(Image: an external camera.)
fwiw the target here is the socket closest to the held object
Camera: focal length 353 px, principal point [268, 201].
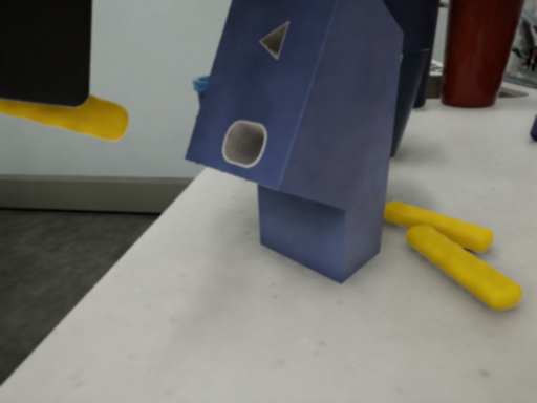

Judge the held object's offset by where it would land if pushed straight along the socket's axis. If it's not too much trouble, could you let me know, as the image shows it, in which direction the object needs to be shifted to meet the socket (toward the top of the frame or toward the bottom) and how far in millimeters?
Toward the top of the frame, 7.1 mm
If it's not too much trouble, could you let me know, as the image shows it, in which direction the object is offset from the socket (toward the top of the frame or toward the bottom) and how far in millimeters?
Toward the bottom of the frame, 7.1 mm
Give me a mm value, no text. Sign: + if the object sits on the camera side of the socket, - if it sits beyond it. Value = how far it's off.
-8.7
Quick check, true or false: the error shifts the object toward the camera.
False
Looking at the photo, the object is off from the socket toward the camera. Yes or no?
No
